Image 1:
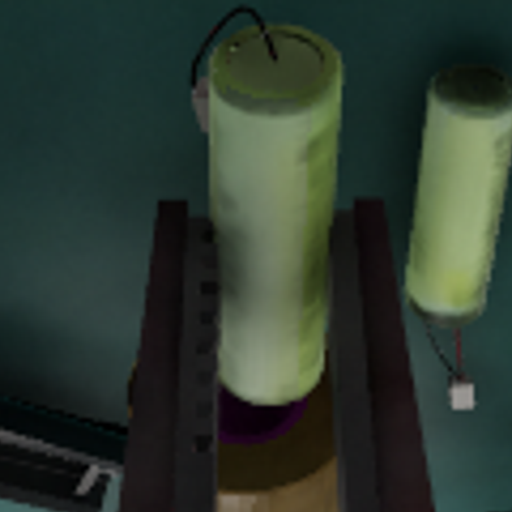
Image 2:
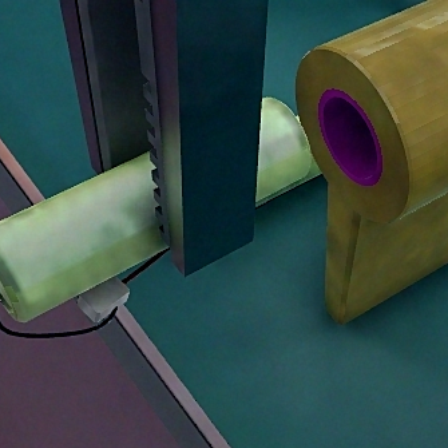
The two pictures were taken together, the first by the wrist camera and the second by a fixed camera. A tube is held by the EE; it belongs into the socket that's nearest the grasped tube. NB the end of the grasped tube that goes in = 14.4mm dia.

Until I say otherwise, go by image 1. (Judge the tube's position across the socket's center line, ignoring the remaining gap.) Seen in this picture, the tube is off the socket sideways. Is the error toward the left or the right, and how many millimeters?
Toward the right, 3.3 mm

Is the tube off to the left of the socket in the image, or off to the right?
It's off to the right.

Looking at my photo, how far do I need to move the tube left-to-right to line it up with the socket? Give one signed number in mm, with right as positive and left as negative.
-3.3 mm

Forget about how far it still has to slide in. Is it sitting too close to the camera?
Yes

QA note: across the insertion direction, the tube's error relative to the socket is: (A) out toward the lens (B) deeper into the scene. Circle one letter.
A

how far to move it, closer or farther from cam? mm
farther, 3.6 mm

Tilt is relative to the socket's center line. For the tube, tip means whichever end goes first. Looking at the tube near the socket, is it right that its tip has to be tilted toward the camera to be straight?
No

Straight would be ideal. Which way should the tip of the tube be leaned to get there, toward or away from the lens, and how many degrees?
Away from the lens, 2°

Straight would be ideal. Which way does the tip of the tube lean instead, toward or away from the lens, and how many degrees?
Toward the lens, 2°
